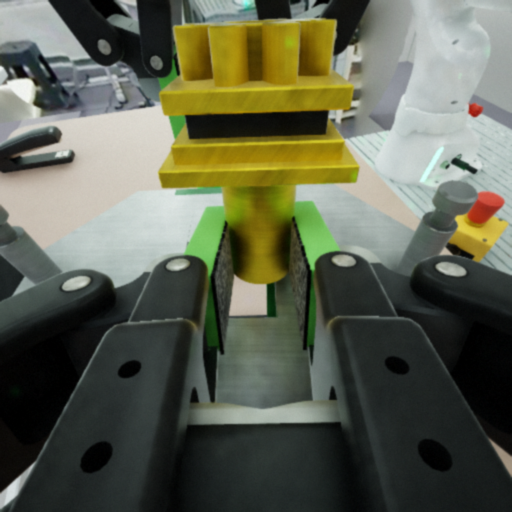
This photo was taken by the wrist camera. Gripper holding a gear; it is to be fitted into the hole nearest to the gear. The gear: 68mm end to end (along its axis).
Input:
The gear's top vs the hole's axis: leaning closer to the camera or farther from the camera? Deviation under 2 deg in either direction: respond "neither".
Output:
Farther

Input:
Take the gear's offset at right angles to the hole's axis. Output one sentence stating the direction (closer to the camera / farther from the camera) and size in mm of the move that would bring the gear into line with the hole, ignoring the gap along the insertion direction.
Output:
Move it 2.0 mm farther from the camera.

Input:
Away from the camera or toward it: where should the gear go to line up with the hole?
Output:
Away from it

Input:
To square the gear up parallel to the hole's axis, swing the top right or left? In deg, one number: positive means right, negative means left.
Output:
-2.0

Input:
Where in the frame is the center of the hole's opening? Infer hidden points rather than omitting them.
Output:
(227, 275)

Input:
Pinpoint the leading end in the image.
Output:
(260, 262)

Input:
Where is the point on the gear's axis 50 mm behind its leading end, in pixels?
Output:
(256, 114)

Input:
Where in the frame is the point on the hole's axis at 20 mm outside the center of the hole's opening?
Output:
(219, 239)

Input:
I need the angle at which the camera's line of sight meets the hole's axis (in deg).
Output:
37.2 deg

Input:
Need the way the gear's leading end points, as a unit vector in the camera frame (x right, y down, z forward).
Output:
[0.03, 0.76, 0.65]

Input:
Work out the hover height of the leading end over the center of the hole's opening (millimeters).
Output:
7.3 mm

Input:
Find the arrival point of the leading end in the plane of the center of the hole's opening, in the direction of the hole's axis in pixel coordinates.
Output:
(261, 274)

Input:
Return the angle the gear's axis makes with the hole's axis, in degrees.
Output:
9.3 deg

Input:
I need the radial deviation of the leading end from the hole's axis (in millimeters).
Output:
13.2 mm
